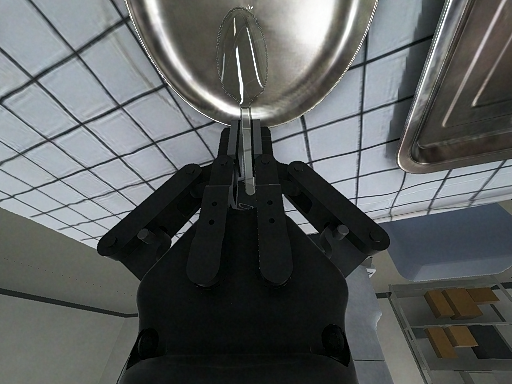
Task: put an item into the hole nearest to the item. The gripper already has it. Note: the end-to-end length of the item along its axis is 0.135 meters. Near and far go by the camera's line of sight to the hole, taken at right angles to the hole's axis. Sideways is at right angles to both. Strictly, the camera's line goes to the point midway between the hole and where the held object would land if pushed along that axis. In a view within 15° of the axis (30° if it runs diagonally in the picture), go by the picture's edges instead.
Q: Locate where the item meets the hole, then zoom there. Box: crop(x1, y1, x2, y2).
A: crop(210, 140, 310, 240)
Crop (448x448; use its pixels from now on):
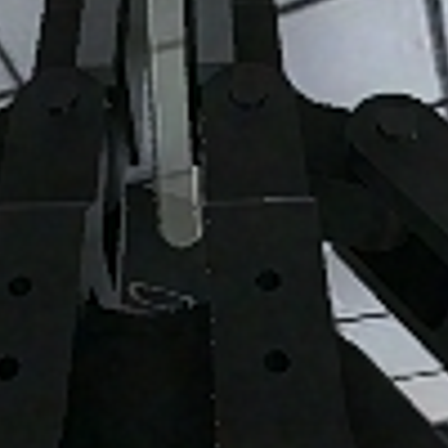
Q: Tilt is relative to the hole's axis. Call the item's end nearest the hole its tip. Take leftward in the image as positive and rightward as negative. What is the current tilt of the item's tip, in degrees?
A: -23°
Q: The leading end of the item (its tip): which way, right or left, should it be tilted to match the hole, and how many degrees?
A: Left, 23°
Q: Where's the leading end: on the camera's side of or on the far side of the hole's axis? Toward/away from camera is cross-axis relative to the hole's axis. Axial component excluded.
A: Far side
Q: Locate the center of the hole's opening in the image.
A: (162, 298)
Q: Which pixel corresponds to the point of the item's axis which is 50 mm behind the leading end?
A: (169, 52)
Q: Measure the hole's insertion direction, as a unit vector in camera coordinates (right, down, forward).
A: [-0.36, 0.63, 0.68]
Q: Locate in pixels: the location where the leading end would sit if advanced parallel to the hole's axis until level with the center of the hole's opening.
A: (162, 285)
